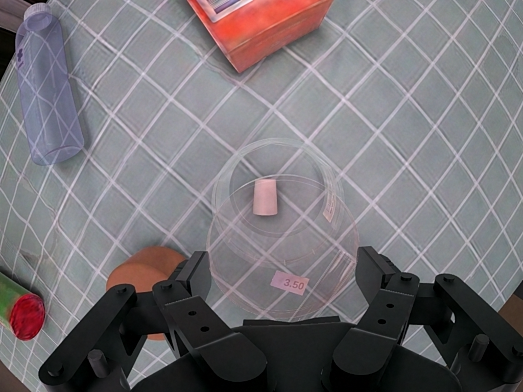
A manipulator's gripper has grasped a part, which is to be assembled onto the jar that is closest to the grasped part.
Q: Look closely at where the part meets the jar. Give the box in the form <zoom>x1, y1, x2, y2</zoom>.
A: <zoom>90, 70, 380, 360</zoom>
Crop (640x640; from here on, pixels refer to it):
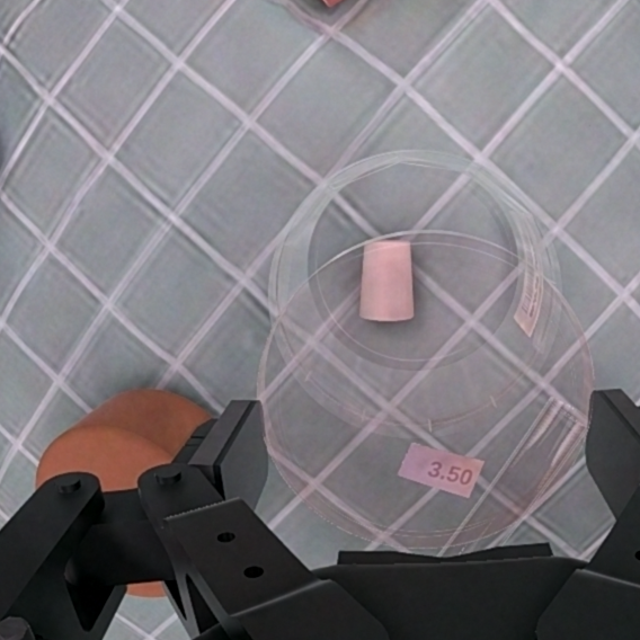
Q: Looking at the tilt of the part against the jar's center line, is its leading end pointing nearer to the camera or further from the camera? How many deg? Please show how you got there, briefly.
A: Leading end at (425, 393)
10 mm back along its center line: (427, 408)
If it were straight, that would be at (427, 407)
The difference has a component of 0.1 px further from the camera
At about 3.88 px/mm, that's 0.1 / 3.88 = 0.0 mm
Its rear end leans asin(0.0 / 10) = 0° that way
Answer: 0°
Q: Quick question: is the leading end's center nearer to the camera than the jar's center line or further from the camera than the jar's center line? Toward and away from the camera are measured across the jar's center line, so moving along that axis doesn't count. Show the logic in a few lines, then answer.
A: Leading end at (425, 393), jar at (415, 301)
Gap along the axis ≈ 10.4 mm
Pushed straight on, it lands at (424, 379)
Its miss has a component of 79.3 px further from the camera
Scale that way ≈ 3.63 px/mm
Offset = 79.3 / 3.63 = 21.8 mm
Answer: Further
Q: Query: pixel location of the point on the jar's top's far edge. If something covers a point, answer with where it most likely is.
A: (428, 433)
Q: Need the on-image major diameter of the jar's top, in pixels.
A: 280 px
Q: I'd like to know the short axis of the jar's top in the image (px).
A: 271 px
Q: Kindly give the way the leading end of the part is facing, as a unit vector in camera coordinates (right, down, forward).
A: [0.04, -0.16, 0.99]
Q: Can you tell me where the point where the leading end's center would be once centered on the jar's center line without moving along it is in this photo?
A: (416, 309)
